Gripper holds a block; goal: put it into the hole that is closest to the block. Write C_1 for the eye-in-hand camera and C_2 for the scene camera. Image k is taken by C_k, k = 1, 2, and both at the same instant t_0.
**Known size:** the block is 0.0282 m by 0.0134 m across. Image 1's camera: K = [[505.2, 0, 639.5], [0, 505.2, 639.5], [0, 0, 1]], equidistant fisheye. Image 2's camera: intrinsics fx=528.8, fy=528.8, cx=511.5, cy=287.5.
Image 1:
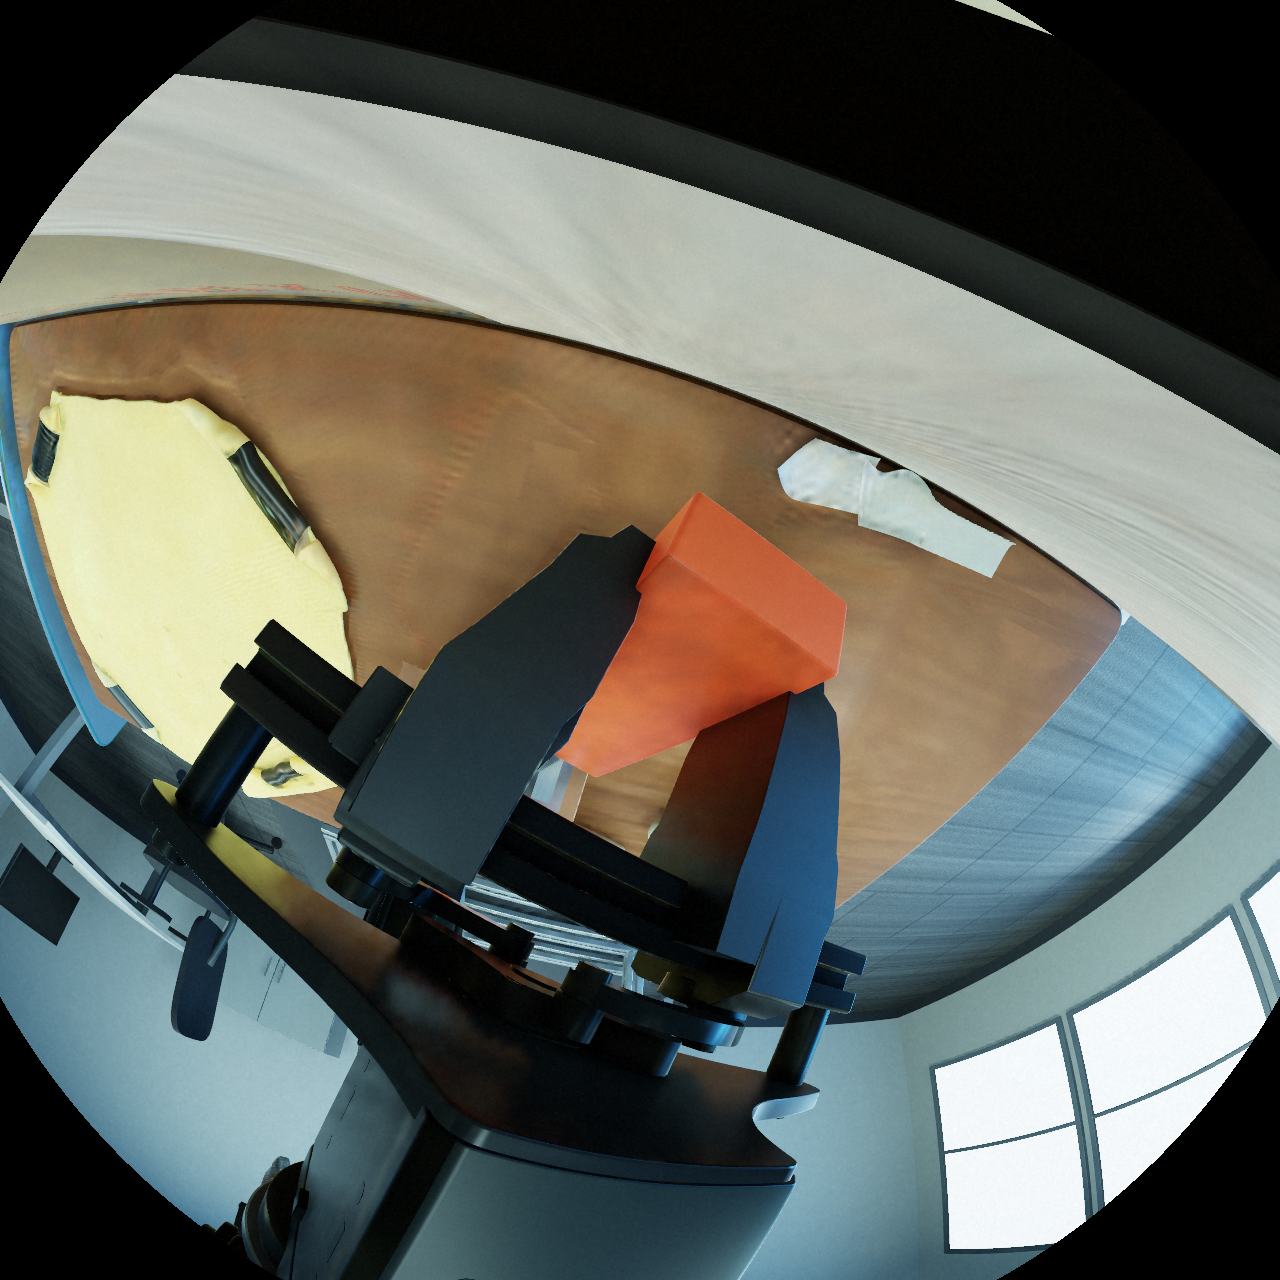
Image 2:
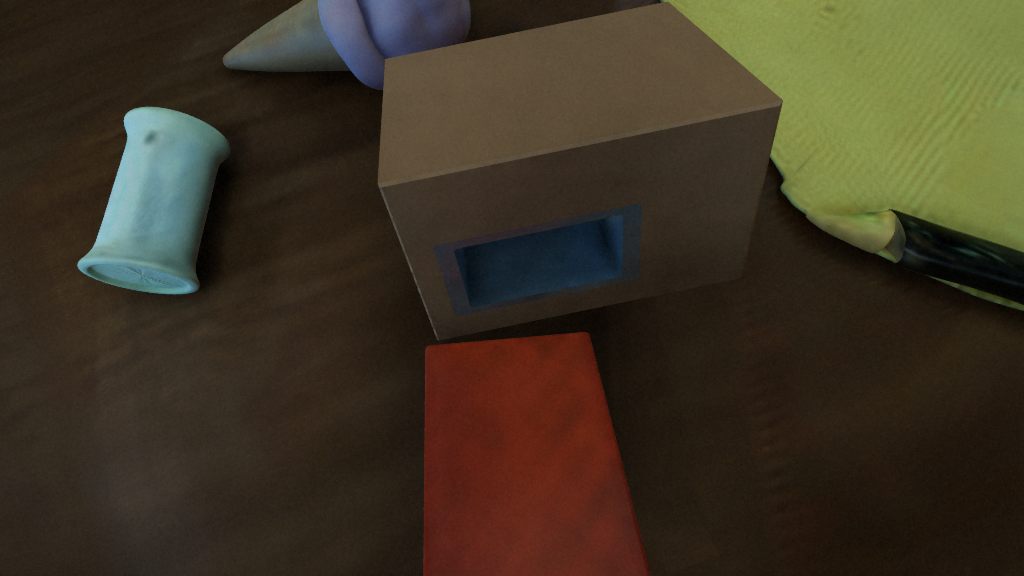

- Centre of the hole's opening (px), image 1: (509, 761)
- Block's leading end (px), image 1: (561, 733)
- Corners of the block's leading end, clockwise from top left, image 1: (527, 687), (613, 737), (596, 778), (505, 727)
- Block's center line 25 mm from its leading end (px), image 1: (594, 709)
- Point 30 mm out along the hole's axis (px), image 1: (528, 743)
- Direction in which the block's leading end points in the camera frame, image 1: [-0.44, 0.38, 0.81]
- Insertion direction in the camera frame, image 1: [-0.39, 0.36, 0.85]
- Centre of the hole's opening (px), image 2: (542, 263)
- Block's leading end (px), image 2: (508, 359)
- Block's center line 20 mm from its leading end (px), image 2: (521, 466)
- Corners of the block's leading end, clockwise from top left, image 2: (424, 344), (589, 330), (582, 373), (434, 387)
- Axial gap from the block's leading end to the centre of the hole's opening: 11.8 mm
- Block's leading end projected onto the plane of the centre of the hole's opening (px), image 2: (499, 312)
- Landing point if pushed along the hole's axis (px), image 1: (551, 740)
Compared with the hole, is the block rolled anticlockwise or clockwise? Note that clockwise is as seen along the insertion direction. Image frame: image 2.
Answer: Clockwise
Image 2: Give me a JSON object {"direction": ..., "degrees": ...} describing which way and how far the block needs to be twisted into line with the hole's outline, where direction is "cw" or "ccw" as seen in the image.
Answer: {"direction": "ccw", "degrees": 7}
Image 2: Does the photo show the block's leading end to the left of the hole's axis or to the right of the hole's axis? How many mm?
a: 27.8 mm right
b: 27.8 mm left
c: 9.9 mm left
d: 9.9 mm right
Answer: c
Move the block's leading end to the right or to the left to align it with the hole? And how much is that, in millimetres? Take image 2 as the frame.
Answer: 9.9 mm right
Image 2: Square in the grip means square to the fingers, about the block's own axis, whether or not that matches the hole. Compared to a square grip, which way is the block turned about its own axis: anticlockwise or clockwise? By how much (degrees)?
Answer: 2 deg anticlockwise
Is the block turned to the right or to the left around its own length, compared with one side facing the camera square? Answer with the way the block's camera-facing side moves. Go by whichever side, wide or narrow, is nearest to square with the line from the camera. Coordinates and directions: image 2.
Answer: Right
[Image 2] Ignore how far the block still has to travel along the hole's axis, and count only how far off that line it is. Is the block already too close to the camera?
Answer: No
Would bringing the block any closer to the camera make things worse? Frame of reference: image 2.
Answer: No
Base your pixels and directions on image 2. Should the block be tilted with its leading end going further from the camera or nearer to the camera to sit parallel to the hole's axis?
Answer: Further
